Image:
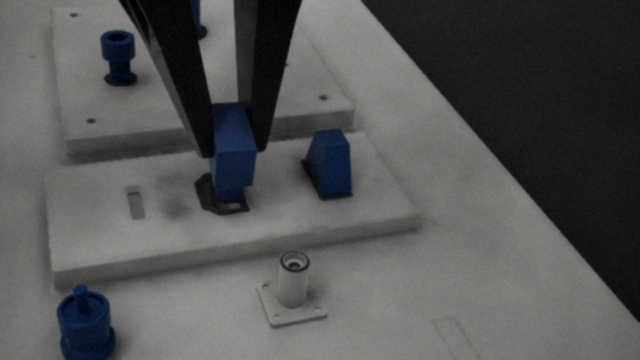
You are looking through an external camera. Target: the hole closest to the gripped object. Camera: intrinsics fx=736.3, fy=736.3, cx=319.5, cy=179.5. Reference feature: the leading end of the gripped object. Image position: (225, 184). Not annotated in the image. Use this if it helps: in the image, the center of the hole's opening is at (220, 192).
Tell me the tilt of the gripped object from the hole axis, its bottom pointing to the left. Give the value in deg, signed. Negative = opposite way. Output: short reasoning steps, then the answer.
Bottom at (225, 184)
20 mm back along its center line: (229, 141)
If it were straight, that would be at (226, 134)
The difference has a component of 3.2 px to the right
At about 3.25 px/mm, that's 3.2 / 3.25 = 1.0 mm
Its rear end leans asin(1.0 / 20) = 3° that way, so its bottom points to the left
Answer: 3
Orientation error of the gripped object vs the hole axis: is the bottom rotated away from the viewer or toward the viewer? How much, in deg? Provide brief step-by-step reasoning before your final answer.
Bottom at (225, 184)
20 mm back along its center line: (229, 141)
If it were straight, that would be at (226, 134)
The difference has a component of 6.6 px toward the viewer
At about 1.82 px/mm, that's 6.6 / 1.82 = 3.6 mm
Its rear end leans asin(3.6 / 20) = 10° that way, so its bottom points away from the viewer
Answer: Away, 10°
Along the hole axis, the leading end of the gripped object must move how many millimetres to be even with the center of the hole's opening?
3.5 mm
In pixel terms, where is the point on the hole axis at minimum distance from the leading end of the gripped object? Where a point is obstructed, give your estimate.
(220, 184)
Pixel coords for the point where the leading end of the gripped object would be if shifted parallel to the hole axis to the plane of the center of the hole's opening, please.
(225, 192)
